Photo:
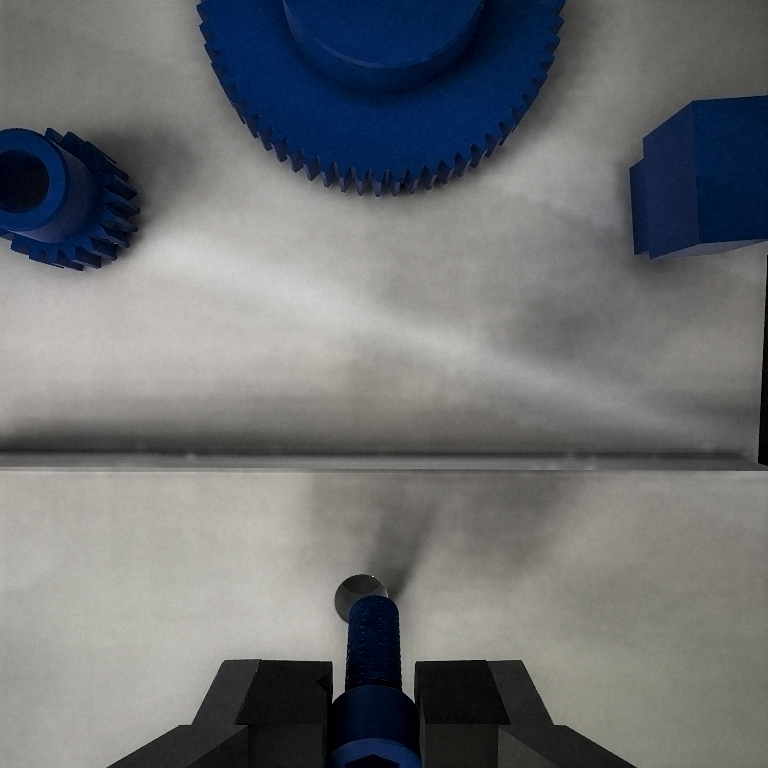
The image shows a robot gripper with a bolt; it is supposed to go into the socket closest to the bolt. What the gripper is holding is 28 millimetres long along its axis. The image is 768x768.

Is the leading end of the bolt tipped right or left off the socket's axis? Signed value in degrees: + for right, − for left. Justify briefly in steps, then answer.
Leading end at (373, 612)
20 mm back along its center line: (373, 717)
If it were straight, that would be at (376, 677)
The difference has a component of 4.1 px left
At about 7.54 px/mm, that's 4.1 / 7.54 = 0.5 mm
Its back end leans asin(0.5 / 20) = 1° that way, so its leading end points right
So: 1
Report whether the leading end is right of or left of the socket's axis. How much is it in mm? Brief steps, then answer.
Leading end at (373, 612), socket at (361, 600)
Gap along the axis ≈ 4.6 mm
Pushed straight in, it lands at (373, 601)
Its miss has a component of 12.0 px right
Scale that way ≈ 5.83 px/mm
Offset = 12.0 / 5.83 = 2.1 mm
So: Right, 2.1 mm
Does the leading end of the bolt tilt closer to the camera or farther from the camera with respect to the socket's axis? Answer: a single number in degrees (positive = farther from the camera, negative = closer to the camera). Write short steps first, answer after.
If it were straight, the bolt would be seen about 24° from end-on
It's seen about 41° from end-on
Its back end leans 41 - 24 = 17° farther from the camera, so its leading end points closer to the camera
So: -17
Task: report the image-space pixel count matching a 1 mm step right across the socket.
5.8
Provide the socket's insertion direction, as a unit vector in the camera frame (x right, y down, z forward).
[-0.03, -0.06, 1.00]
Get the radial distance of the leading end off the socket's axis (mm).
2.1 mm
